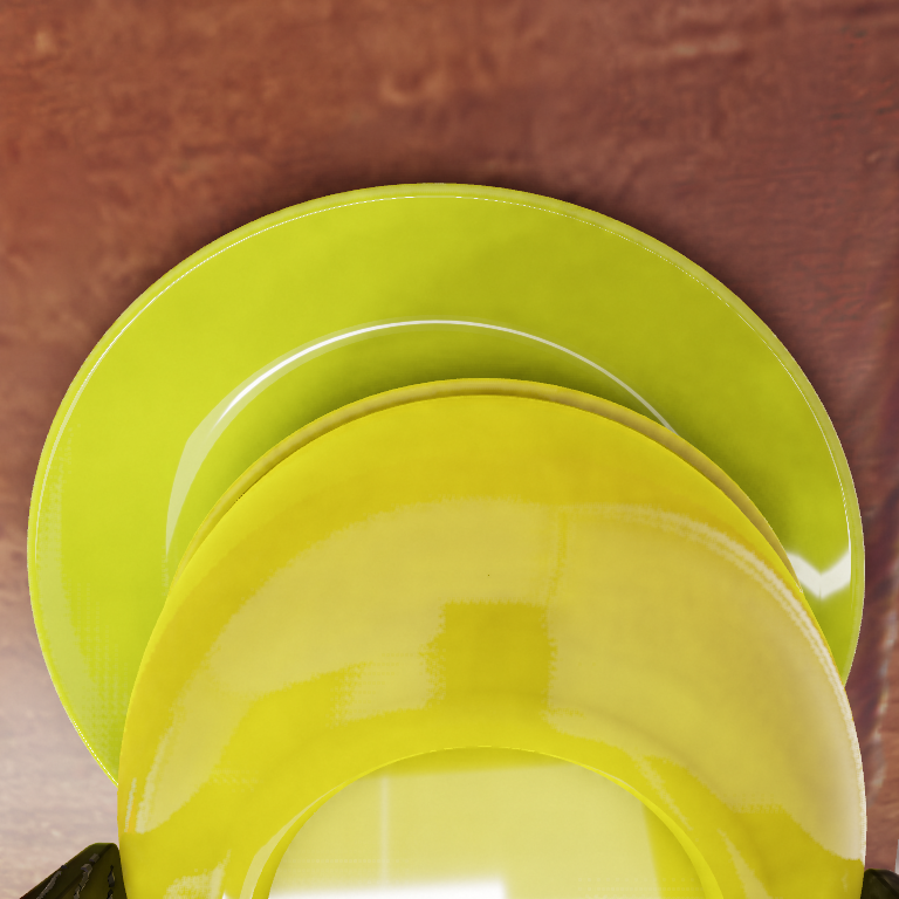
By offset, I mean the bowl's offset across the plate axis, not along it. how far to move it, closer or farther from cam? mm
closer, 9.3 mm
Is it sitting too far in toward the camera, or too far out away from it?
Too far out away from it
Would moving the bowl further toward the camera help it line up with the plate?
Yes
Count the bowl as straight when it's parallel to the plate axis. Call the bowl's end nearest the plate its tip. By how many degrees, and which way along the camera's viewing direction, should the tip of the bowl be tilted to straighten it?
5° toward the camera
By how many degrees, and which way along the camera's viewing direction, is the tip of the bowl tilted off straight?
5° away from the camera
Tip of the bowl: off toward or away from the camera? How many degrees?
Away, 5°
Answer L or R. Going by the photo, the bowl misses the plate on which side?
R
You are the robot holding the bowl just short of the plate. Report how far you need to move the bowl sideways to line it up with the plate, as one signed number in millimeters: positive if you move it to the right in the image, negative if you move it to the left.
-9.0 mm
